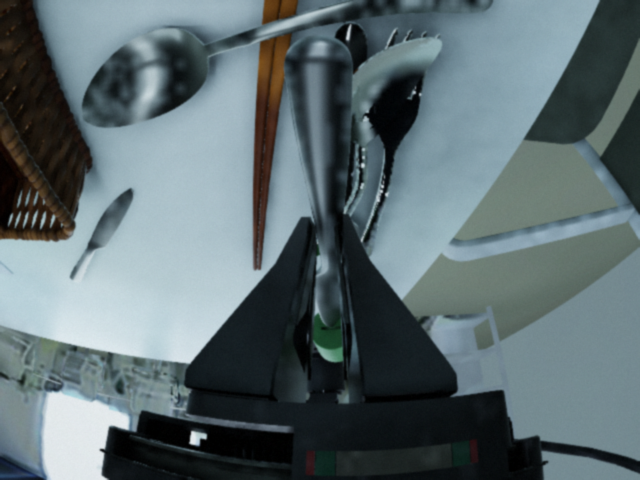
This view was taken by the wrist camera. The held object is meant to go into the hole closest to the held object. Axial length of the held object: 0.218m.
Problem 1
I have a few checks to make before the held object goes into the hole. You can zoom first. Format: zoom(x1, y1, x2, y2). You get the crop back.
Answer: zoom(280, 260, 380, 360)
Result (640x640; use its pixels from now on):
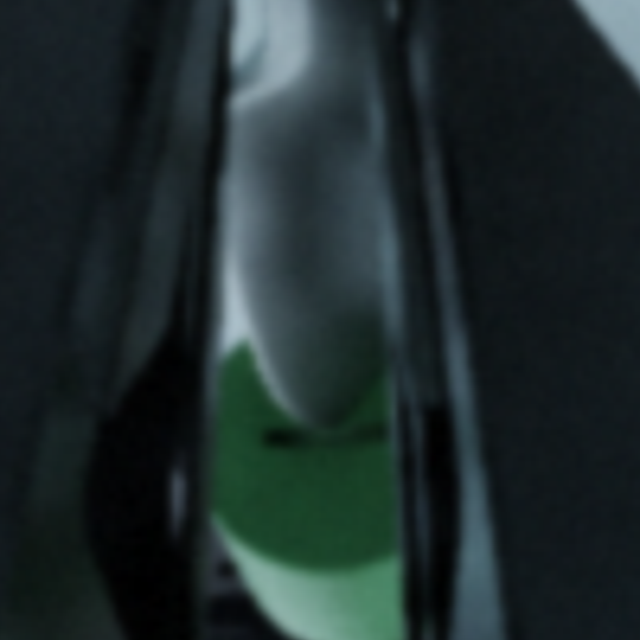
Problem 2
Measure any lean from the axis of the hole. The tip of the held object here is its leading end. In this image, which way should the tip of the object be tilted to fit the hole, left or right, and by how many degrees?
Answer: Right, 3 degrees
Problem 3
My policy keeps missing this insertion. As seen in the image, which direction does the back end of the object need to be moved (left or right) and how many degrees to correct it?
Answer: Left, 3 degrees
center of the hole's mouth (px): (331,436)
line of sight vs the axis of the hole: 18°
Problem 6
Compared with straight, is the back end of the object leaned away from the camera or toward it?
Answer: Toward the camera
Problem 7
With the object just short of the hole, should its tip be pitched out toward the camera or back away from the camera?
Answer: Out toward the camera
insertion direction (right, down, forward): [0.12, 0.55, 0.82]
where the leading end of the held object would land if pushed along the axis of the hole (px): (329,435)
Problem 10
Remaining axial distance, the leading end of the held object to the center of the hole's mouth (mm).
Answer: Can't tell exactly at this size: probably 0 to 13 mm. A closer look would help.
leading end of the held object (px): (327,427)
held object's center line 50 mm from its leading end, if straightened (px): (286,280)
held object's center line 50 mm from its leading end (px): (316,295)
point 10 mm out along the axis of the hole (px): (324,411)
